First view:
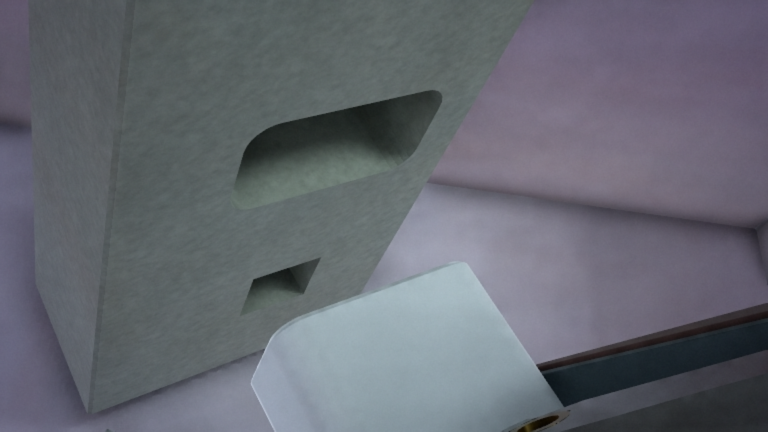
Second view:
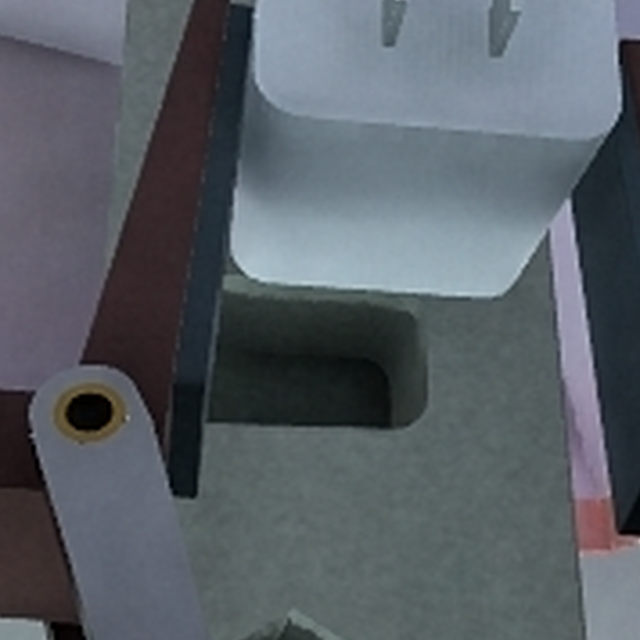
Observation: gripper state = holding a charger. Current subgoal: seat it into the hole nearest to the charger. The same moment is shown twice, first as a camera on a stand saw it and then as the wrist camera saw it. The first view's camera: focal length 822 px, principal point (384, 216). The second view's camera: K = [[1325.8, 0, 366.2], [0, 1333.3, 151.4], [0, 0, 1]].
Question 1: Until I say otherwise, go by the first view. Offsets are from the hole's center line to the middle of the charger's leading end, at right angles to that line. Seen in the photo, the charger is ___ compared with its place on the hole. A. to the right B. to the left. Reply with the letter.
B
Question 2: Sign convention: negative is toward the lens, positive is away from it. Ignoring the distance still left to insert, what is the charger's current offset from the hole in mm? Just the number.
4.2
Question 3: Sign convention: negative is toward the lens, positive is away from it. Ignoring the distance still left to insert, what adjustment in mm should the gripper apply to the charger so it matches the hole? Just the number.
-4.2
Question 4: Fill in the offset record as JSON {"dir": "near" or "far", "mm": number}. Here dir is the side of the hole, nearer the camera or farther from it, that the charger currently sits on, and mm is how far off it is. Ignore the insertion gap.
{"dir": "far", "mm": 4.2}
